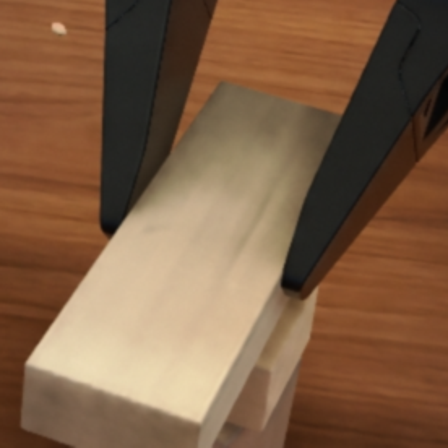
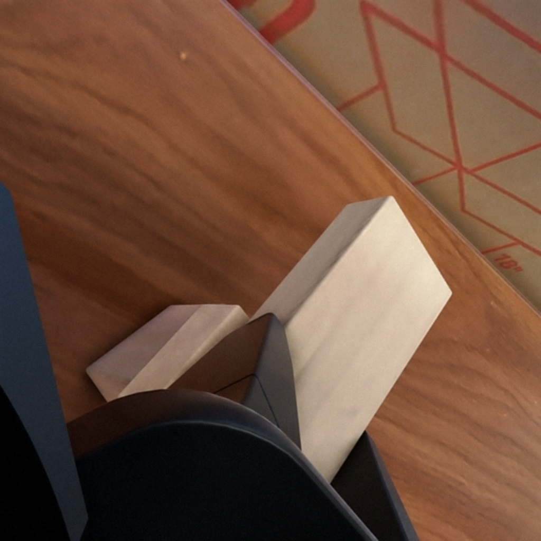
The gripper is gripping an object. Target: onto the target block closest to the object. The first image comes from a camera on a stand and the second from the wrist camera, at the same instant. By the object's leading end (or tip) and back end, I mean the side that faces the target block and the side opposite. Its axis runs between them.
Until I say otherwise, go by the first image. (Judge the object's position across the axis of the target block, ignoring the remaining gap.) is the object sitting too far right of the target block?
no
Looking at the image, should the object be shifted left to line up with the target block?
No
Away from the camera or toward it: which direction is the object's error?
Toward the camera.
